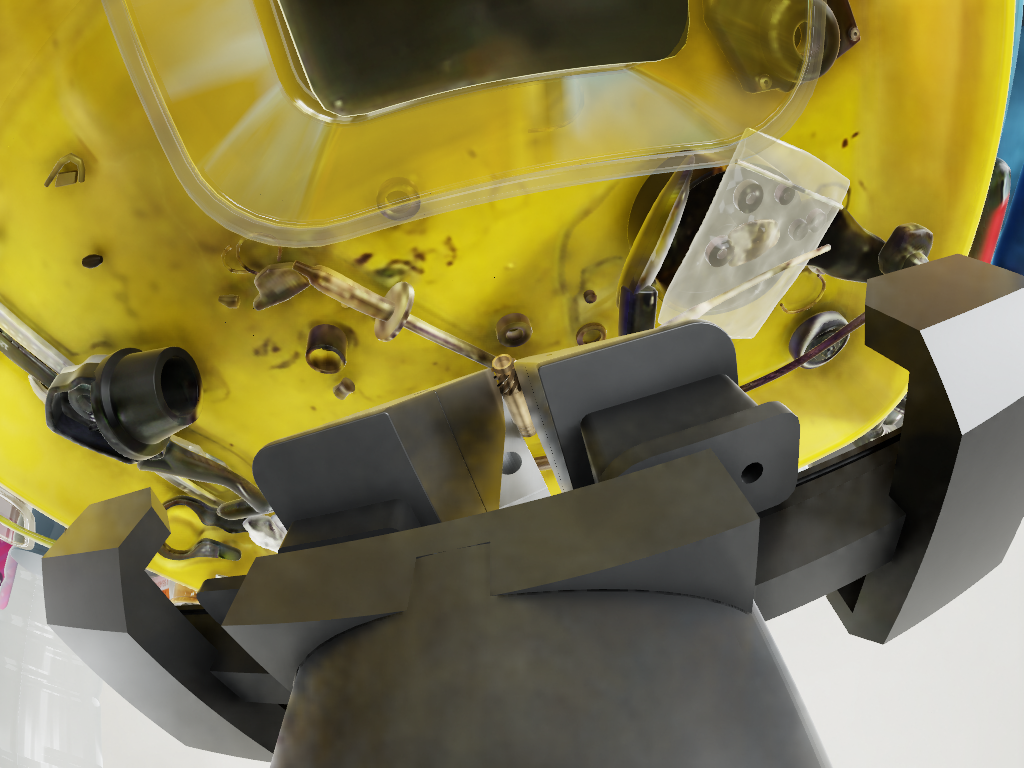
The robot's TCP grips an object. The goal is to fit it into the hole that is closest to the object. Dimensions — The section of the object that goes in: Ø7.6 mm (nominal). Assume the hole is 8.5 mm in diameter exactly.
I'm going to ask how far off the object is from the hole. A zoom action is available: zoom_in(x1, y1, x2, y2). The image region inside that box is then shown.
zoom_in(460, 340, 610, 490)
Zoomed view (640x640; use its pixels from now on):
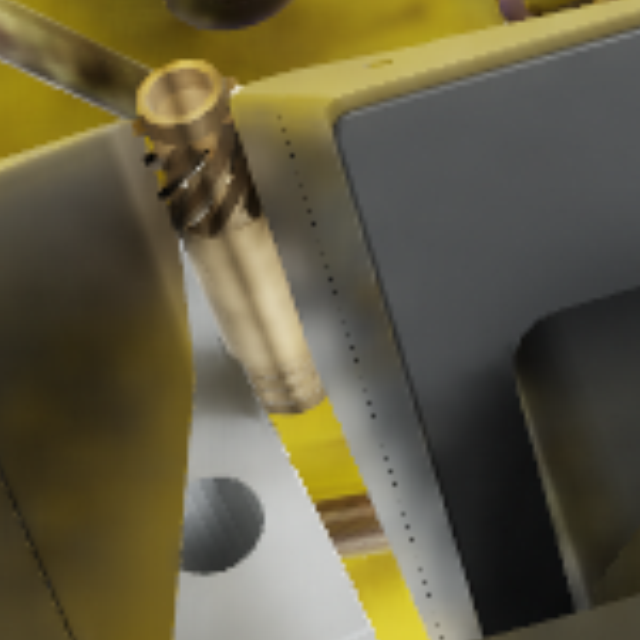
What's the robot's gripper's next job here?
Tilt the object's rear end 4 degrees to the near side, pivoting on its leading end. Shift the object 10 mm left and 9 mm to the near side. Then guide it straight in.
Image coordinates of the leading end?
[292, 380]
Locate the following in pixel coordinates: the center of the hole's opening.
[209, 524]
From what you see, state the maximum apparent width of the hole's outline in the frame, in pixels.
113 px
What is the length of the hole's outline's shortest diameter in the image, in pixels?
94 px
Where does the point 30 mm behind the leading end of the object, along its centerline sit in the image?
[190, 122]
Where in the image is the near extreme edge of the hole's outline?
[228, 569]
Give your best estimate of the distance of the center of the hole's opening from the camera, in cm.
15.2 cm
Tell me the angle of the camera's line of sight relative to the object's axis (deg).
39 degrees
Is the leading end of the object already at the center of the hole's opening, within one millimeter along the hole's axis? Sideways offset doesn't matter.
Yes
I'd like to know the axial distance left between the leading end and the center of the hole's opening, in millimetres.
1 mm
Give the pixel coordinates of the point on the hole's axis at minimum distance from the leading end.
[207, 520]
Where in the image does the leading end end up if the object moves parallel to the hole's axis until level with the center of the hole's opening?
[294, 385]
